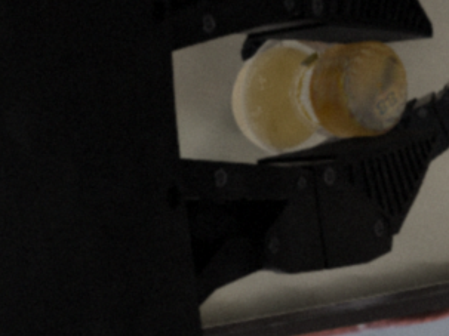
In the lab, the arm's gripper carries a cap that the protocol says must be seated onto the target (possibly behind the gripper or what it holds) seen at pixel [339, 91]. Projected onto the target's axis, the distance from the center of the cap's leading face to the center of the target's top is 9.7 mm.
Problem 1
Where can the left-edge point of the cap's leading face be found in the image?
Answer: (308, 91)
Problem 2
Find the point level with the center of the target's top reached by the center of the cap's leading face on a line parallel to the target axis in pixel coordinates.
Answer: (338, 91)
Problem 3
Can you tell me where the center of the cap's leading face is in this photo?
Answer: (344, 90)
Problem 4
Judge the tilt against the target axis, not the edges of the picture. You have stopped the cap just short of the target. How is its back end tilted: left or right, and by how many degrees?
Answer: Right, 29°
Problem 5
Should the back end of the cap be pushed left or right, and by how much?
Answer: Left, 29°
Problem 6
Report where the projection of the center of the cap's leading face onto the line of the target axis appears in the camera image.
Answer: (345, 90)
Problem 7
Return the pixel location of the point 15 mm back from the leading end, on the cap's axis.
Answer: (374, 88)
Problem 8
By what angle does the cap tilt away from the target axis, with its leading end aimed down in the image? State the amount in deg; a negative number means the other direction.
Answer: 1
